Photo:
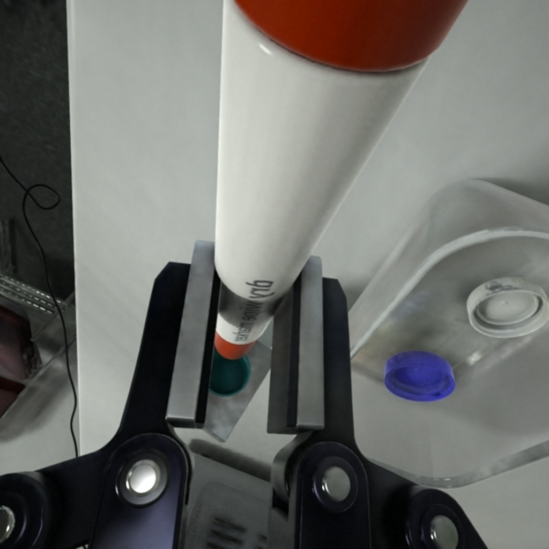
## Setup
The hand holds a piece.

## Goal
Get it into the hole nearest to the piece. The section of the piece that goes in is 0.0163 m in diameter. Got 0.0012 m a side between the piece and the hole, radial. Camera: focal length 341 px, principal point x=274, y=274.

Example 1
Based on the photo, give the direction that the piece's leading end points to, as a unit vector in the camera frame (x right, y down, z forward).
[-0.17, 0.39, 0.90]
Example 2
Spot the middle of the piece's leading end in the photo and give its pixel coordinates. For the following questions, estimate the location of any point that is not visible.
x=233, y=340
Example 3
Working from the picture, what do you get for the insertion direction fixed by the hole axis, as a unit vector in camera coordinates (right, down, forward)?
[-0.18, 0.43, 0.88]
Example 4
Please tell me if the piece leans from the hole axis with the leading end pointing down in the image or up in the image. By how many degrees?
up, 2.8°
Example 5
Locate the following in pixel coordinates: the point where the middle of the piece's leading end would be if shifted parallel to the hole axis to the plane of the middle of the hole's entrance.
x=232, y=342
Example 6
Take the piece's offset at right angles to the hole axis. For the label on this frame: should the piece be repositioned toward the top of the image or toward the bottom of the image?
Bottom
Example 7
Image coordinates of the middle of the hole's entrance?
x=226, y=370
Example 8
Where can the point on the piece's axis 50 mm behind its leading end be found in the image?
x=244, y=302
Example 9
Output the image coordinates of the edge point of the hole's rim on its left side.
x=202, y=369
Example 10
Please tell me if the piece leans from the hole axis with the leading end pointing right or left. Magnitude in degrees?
right, 0.5°
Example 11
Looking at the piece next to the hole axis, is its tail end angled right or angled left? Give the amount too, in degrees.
left, 0.5°
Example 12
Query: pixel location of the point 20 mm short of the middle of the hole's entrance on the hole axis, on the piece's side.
x=229, y=360
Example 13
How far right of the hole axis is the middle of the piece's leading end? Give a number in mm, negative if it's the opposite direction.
+2.1
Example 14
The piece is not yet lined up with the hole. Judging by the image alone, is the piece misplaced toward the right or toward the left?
Toward the right
